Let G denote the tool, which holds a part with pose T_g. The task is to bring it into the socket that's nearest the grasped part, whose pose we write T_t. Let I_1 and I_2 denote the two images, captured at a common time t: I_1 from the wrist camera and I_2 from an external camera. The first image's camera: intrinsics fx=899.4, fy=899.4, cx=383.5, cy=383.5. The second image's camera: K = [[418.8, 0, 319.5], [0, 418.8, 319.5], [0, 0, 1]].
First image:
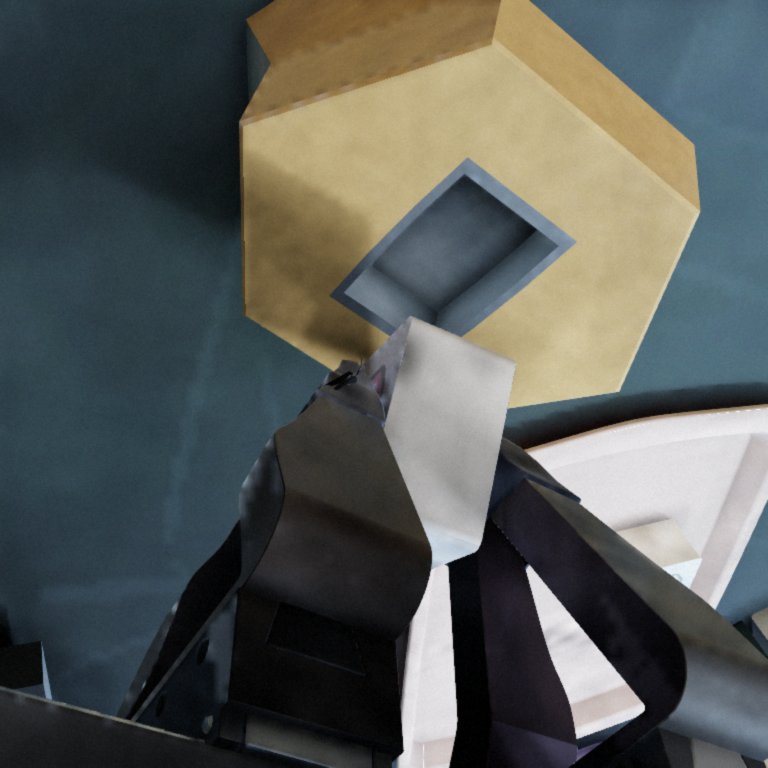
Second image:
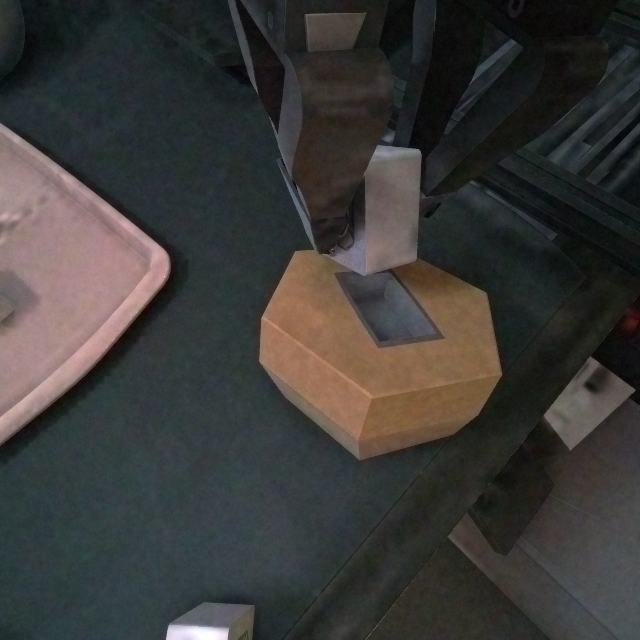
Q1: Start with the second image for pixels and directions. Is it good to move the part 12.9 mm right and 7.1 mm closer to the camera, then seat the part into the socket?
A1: No. Tilt the part's rear end 13 degrees right and 9 degrees closer to the camera, pivoting on its leading end. Turn it 10 degrees clockwise, as seen from its rear end. Then make that move, and slide it straight in.
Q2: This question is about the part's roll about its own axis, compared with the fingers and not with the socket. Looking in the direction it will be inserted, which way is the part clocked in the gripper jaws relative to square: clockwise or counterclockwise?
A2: Counterclockwise
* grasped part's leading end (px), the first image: [424, 371]
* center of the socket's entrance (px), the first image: [445, 270]
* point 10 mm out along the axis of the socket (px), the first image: [438, 304]
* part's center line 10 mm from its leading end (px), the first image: [412, 416]
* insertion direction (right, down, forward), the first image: [0.18, -0.72, 0.67]
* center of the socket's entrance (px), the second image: [385, 303]
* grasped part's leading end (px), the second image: [361, 255]
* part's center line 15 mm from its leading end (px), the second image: [360, 215]
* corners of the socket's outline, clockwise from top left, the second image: [338, 276], [391, 272], [438, 333], [378, 341]
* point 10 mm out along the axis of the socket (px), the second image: [391, 281]
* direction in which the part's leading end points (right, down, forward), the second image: [0.06, 0.88, 0.47]
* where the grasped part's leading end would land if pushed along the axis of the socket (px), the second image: [354, 284]
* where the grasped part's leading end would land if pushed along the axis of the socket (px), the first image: [433, 325]
